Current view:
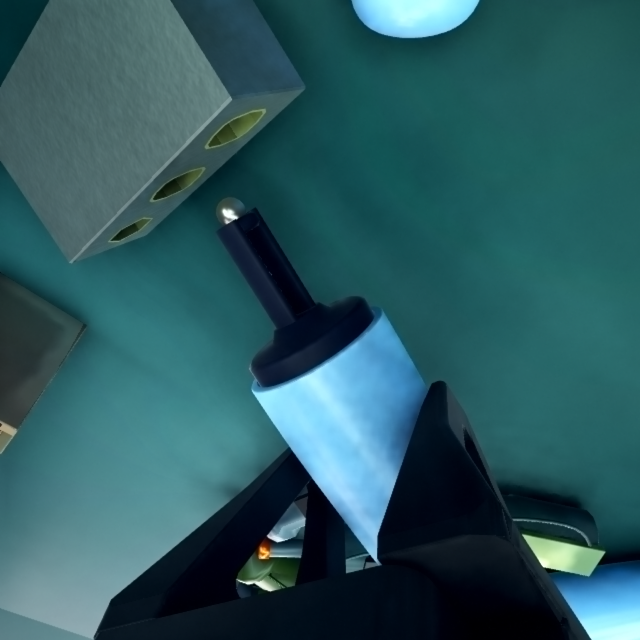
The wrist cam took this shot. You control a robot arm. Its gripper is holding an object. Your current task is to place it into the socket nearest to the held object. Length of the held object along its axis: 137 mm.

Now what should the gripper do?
Tilt the object's back end 6° toward the camera, pivoting on its leading end. Shift the object 7.5 mm left and 2.0 mm away from the camera. Then guide it straight in.
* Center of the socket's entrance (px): (177,184)
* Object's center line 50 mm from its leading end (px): (326,364)
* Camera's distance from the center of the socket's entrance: 15.3 cm
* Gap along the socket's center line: 9.3 mm
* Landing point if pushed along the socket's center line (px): (202,167)
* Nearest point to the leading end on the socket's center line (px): (198,216)
